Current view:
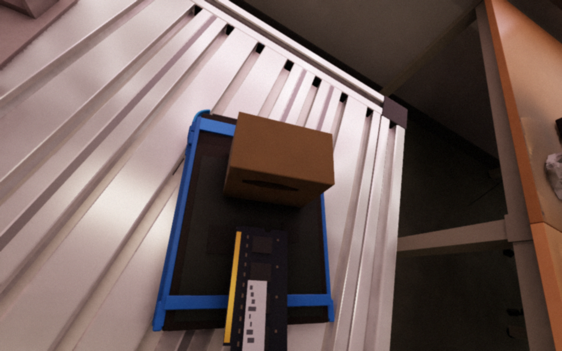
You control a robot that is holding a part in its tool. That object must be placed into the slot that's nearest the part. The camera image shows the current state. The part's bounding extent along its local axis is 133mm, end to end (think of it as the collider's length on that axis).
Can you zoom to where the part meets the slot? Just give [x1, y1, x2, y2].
[110, 60, 400, 350]
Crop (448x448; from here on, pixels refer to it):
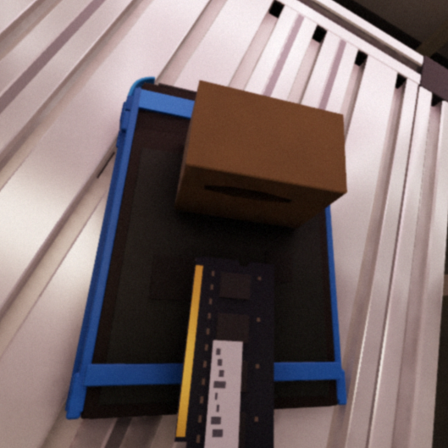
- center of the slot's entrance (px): (249, 194)
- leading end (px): (235, 260)
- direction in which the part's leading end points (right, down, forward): [0.02, -0.85, 0.52]
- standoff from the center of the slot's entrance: 0.025 m
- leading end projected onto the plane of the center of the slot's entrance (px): (241, 199)
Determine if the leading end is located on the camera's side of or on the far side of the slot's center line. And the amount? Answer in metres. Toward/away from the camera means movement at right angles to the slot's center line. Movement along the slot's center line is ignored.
0.006 m to the far side
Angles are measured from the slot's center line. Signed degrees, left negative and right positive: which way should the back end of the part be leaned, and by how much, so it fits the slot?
-2°
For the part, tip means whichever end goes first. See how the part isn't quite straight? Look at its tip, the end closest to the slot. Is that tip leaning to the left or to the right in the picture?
Left
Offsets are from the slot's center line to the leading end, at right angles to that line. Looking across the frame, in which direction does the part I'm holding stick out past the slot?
To the left.
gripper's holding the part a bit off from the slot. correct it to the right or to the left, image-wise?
to the right
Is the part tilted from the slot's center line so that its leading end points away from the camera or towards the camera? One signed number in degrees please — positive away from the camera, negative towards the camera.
+6
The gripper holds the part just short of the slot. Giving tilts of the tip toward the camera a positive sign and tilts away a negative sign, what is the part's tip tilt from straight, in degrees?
-6°
